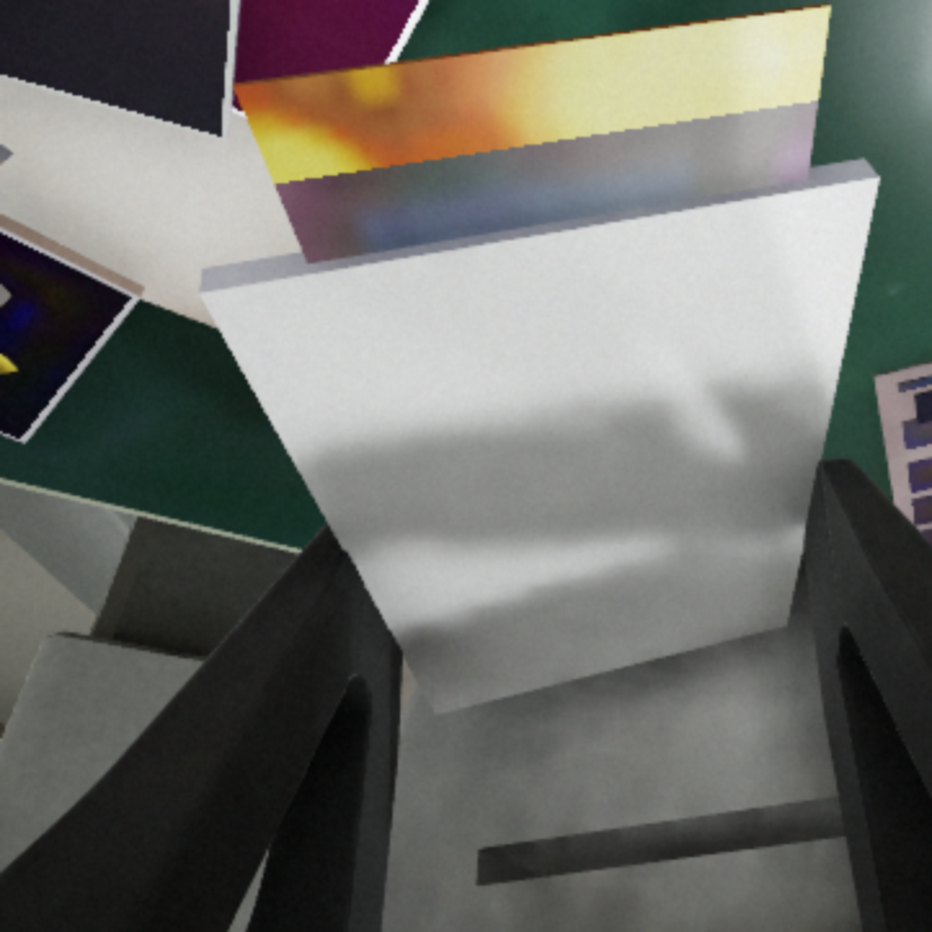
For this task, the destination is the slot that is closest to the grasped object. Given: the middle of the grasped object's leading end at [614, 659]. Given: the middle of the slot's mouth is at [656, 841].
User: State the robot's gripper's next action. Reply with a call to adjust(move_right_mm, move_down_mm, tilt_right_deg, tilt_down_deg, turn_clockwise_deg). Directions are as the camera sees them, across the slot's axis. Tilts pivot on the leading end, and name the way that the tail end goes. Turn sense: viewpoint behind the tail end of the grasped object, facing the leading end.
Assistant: adjust(3.2, 19.7, -18, 4, 12)
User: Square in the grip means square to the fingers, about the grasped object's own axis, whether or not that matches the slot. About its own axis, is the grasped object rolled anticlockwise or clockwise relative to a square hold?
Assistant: Anticlockwise
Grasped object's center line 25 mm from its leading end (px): [601, 547]
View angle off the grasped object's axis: 26 degrees
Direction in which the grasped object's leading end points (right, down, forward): [0.01, 0.64, 0.77]
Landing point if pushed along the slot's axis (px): [633, 679]
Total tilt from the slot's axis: 18 degrees
